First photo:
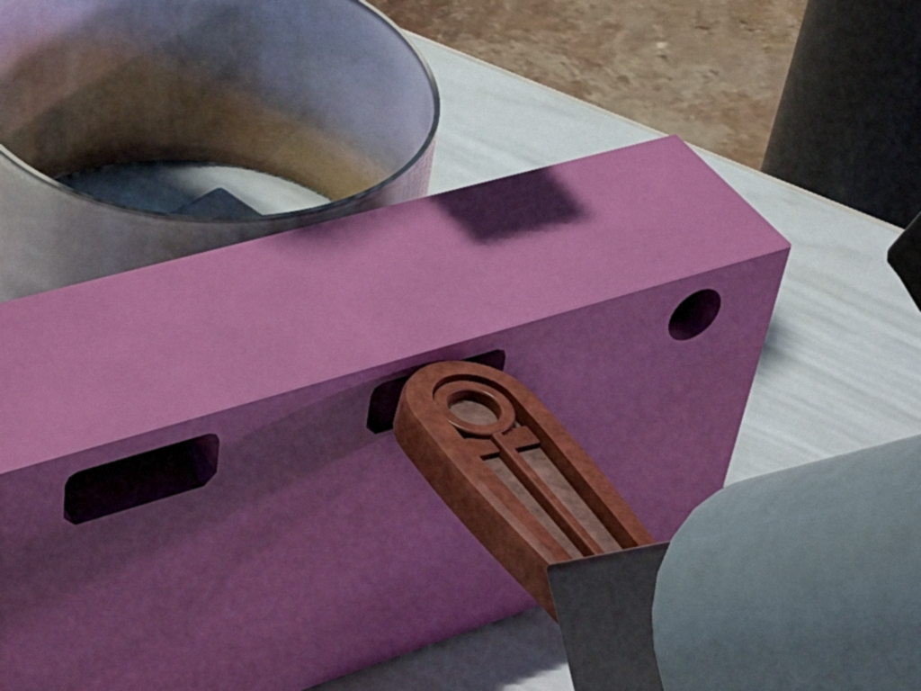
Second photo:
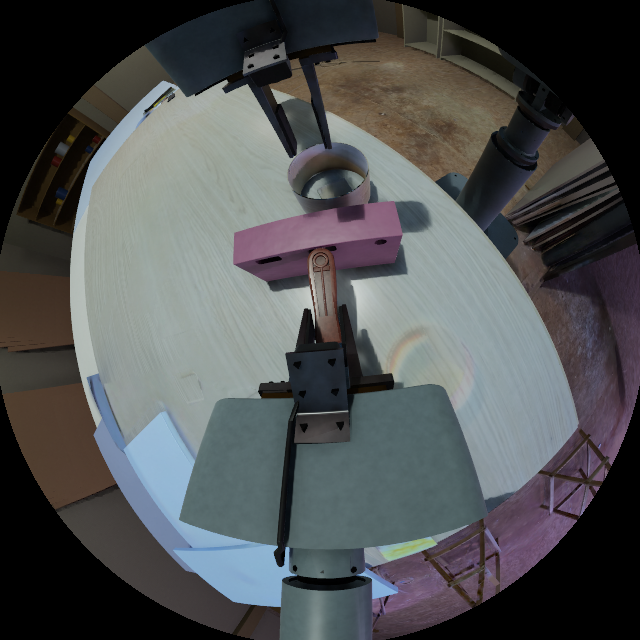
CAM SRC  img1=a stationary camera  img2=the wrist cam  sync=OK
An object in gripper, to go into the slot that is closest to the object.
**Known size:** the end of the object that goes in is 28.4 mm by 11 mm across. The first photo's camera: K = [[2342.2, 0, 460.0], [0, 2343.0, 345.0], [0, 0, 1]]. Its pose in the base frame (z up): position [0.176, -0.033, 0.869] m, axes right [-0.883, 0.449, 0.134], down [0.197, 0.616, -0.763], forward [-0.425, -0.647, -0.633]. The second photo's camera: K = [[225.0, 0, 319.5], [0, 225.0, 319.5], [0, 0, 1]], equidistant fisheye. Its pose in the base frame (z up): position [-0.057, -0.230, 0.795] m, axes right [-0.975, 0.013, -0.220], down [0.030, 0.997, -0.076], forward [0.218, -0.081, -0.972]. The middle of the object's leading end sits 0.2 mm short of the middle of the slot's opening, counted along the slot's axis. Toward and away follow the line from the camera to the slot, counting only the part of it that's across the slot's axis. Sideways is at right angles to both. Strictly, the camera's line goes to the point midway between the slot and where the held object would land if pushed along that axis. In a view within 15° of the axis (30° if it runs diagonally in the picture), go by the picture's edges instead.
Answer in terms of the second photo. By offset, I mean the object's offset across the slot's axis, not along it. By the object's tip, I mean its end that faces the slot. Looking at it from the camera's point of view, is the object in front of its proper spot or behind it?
front

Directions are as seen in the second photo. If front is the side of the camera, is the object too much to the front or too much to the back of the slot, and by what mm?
Too much to the front, 3.6 mm.

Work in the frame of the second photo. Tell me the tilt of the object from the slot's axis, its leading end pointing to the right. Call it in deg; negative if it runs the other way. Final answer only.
0

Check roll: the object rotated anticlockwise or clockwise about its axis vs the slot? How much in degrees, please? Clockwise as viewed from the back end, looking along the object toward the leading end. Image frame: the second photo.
clockwise, 7 deg

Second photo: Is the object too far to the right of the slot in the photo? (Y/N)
N

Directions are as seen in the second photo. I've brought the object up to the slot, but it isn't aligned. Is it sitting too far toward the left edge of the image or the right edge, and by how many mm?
The left edge, 2.6 mm

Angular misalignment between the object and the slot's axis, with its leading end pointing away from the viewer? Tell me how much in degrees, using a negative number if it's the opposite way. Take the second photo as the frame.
0

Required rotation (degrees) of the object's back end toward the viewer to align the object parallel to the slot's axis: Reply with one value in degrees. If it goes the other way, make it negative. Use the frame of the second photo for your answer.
0
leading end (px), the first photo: (431, 378)
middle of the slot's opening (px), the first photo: (436, 391)
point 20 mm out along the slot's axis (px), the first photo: (490, 456)
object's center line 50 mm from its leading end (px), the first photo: (574, 547)
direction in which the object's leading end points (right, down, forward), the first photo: [-0.52, -0.59, 0.61]
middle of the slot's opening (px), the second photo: (322, 250)
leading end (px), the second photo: (319, 249)
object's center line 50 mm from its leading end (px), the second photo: (324, 295)
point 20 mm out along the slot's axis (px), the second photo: (324, 267)
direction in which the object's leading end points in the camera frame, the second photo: [-0.09, -0.99, 0.10]
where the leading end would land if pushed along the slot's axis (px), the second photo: (319, 249)
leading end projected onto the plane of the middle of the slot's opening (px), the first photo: (430, 378)
